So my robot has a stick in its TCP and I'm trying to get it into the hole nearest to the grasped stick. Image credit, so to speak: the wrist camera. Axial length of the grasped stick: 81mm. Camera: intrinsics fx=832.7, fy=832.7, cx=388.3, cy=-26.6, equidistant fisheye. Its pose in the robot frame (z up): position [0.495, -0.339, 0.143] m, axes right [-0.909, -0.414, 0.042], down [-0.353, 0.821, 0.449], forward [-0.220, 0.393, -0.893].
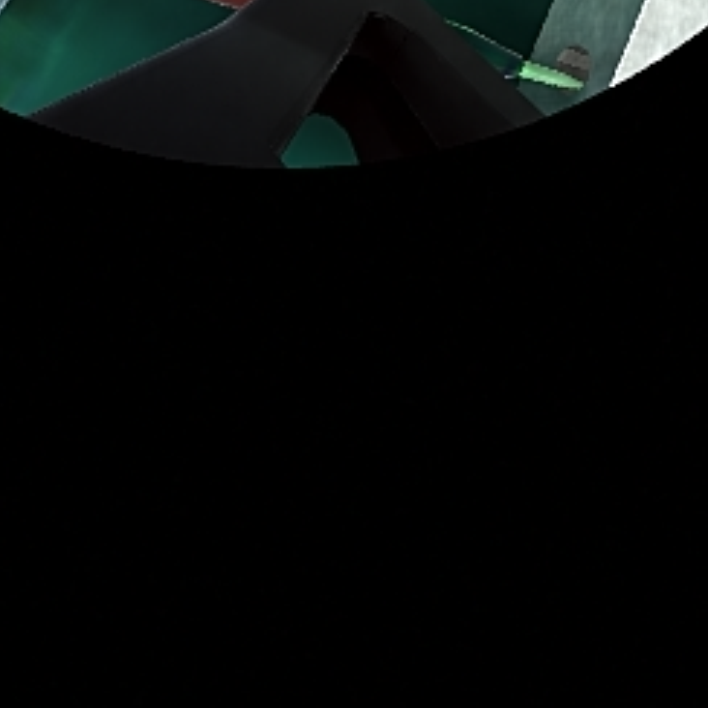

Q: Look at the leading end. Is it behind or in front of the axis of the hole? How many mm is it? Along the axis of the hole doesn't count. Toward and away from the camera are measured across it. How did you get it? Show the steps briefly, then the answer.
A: Leading end at (579, 85), hole at (571, 69)
Gap along the axis ≈ 2.5 mm
Pushed straight in, it lands at (590, 88)
Its miss has a component of 23.4 px toward the viewer
Scale that way ≈ 4.86 px/mm
Offset = 23.4 / 4.86 = 4.8 mm
Final answer: in front, 4.8 mm

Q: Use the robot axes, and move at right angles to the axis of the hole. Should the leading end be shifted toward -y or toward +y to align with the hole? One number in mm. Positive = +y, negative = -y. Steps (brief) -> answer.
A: Move toward the bottom of the picture ≈ -1.8 mm, along [-0.03, 0.89, 0.45]
Move away from the viewer ≈ 4.8 mm, along [0.35, 0.43, -0.83]
y: -1.8 × 0.89 + 4.8 × 0.43 = 0.5 mm
Final answer: 0.5

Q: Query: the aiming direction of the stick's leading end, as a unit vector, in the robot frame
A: [-0.95, 0.09, -0.29]

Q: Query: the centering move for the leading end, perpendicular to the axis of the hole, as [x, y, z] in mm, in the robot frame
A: [1.7, 0.5, -4.8]

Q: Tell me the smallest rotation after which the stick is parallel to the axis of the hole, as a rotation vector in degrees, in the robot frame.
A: [0, -2, -2]

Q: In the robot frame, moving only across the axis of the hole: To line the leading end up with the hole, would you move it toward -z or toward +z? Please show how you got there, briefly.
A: Move toward the bottom of the picture ≈ -1.8 mm, along [-0.03, 0.89, 0.45]
Move away from the viewer ≈ 4.8 mm, along [0.35, 0.43, -0.83]
z: -1.8 × 0.45 + 4.8 × -0.83 = -4.8 mm
Final answer: -z

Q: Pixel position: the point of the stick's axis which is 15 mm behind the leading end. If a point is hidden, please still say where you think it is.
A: (505, 63)

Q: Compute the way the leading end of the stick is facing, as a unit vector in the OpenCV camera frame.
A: [0.81, 0.28, 0.51]

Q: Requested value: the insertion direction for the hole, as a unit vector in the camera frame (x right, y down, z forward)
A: [0.79, 0.29, 0.54]
